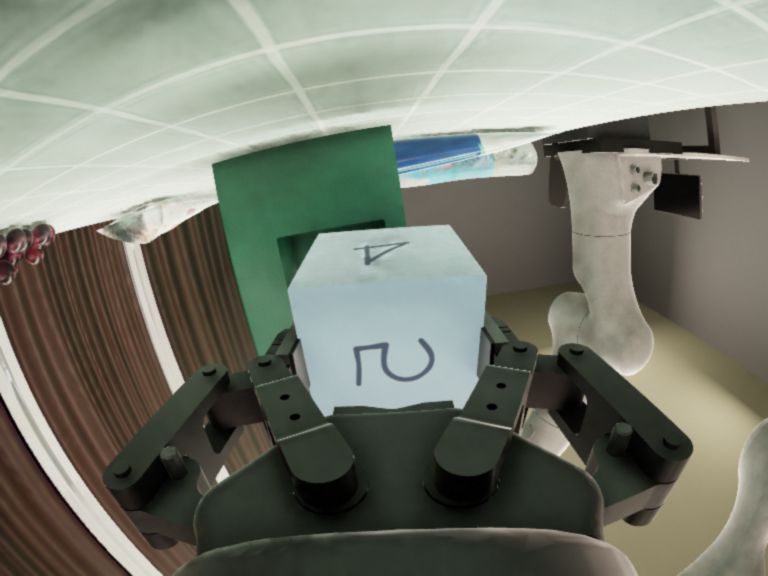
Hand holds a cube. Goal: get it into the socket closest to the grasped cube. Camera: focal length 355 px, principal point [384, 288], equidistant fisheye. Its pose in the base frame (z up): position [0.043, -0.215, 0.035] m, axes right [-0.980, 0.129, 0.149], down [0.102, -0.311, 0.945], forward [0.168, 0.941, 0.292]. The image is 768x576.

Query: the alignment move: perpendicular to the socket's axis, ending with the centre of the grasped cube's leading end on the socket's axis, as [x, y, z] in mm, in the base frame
[31.3, -4.5, 0.5]

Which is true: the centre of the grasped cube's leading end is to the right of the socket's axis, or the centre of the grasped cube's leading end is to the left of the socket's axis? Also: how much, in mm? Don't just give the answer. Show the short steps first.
Leading end at [388, 288], socket at [338, 281]
Gap along the axis ≈ 32.7 mm
Pushed straight in, it lands at [386, 273]
Its miss has a component of 46.1 px right
Scale that way ≈ 1.55 px/mm
Offset = 46.1 / 1.55 = 29.7 mm
Final answer: 29.7 mm right

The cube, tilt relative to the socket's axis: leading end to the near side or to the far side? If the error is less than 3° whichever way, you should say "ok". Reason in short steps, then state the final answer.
If it were straight, the cube would be seen about 17° from end-on
It's seen about 25° from end-on
Its rear end leans 25 - 17 = 8° to the far side, so its leading end points to the near side
Final answer: near side

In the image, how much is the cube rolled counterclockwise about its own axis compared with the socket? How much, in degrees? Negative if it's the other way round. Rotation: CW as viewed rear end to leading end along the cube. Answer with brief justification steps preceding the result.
Across its leading end, its midline runs from [326, 292] to [449, 283]
Matched to the socket, that would run from [327, 296] to [449, 279]
So it's rolled about 5° clockwise
Final answer: -5

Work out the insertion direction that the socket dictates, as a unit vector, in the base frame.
[0.14, 0.99, 0.00]

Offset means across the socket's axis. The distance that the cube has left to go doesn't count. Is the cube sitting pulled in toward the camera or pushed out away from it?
Pulled in toward the camera, 10.6 mm.

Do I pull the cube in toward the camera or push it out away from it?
Push it out away from the camera, 10.6 mm.
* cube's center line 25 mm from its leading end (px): [389, 309]
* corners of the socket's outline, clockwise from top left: [276, 238], [384, 219], [400, 322], [299, 336]
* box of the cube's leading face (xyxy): [318, 224, 449, 343]
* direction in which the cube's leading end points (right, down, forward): [-0.01, -0.41, 0.91]
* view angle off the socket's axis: 17°
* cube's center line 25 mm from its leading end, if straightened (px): [389, 303]
